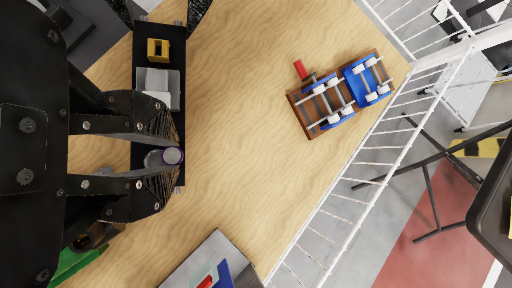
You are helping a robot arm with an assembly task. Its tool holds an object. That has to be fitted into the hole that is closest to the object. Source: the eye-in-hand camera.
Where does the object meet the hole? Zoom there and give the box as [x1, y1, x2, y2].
[100, 120, 200, 220]
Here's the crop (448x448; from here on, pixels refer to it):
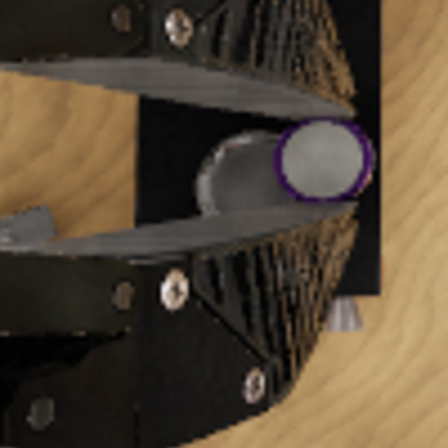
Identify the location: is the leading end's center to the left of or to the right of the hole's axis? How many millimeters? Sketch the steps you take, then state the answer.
Leading end at (327, 160), hole at (256, 187)
Gap along the axis ≈ 6.8 mm
Pushed straight in, it lands at (330, 160)
Its miss has a component of 72.9 px to the right
Scale that way ≈ 5.18 px/mm
Offset = 72.9 / 5.18 = 14.1 mm
=> right, 14.1 mm
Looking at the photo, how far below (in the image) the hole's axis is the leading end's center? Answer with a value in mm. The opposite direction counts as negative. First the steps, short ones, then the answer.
Leading end at (327, 160), hole at (256, 187)
Gap along the axis ≈ 6.8 mm
Pushed straight in, it lands at (330, 160)
Its miss has a component of 27.1 px toward the top of the picture
Scale that way ≈ 4.85 px/mm
Offset = 27.1 / 4.85 = 5.6 mm
=> -5.6
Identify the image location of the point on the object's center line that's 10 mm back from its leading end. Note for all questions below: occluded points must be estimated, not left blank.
(322, 159)
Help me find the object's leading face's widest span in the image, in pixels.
95 px
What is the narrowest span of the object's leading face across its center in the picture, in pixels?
88 px
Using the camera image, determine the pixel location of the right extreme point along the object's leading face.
(373, 160)
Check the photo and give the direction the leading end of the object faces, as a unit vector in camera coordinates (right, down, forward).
[-0.27, 0.06, 0.96]
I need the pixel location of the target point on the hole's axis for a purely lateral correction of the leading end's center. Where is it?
(251, 188)
